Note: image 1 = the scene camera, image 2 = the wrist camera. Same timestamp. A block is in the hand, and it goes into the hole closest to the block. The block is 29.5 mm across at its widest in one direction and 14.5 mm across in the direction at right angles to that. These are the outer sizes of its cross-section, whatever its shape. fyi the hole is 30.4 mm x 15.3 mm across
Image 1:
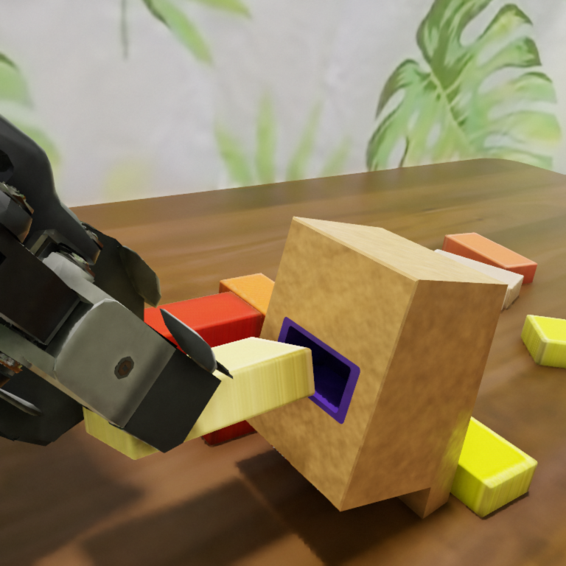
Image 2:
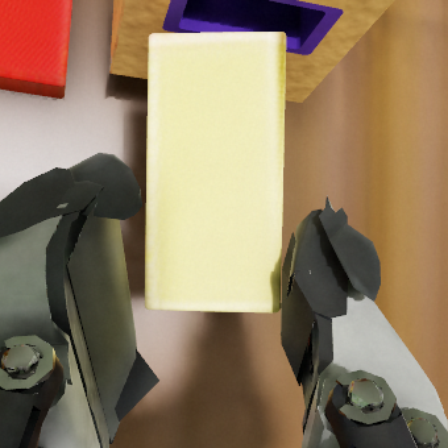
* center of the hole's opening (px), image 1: (312, 367)
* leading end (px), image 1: (283, 363)
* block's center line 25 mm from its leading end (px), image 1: (216, 384)
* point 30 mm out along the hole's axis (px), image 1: (233, 373)
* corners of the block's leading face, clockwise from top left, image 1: (252, 335), (312, 347), (316, 395), (257, 378)
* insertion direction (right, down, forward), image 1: [0.77, 0.03, 0.64]
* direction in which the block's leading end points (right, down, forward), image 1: [0.77, -0.16, 0.62]
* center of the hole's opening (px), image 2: (250, 20)
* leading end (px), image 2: (218, 43)
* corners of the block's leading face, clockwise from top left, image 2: (147, 31), (286, 29), (282, 55), (158, 56)
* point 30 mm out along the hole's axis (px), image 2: (248, 145)
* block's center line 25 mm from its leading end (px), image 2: (216, 155)
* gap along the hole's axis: 5.9 mm
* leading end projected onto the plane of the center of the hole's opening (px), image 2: (219, 20)
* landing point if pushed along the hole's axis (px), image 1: (297, 363)
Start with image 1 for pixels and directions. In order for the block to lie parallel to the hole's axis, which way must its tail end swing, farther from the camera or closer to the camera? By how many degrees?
2.5° closer
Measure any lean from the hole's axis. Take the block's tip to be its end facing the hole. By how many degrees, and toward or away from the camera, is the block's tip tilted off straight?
2.5 degrees, toward the camera.
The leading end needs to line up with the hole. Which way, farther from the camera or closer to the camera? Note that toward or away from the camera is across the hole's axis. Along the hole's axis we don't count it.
closer
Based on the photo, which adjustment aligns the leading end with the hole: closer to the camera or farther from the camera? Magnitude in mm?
6.9 mm closer
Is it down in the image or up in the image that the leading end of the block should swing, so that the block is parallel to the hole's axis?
down
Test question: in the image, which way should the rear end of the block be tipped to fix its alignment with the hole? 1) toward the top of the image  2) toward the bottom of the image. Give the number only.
1
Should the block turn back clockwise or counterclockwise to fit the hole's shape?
clockwise
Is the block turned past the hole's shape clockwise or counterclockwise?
counterclockwise
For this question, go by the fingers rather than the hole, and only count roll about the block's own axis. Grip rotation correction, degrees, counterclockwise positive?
-3.2°
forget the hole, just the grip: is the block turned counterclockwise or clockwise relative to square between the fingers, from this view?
counterclockwise
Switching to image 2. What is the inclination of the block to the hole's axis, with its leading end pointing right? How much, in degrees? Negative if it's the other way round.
-0.1
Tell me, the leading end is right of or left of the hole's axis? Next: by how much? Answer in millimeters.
7.1 mm left
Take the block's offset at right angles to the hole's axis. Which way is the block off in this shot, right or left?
It's off to the left.
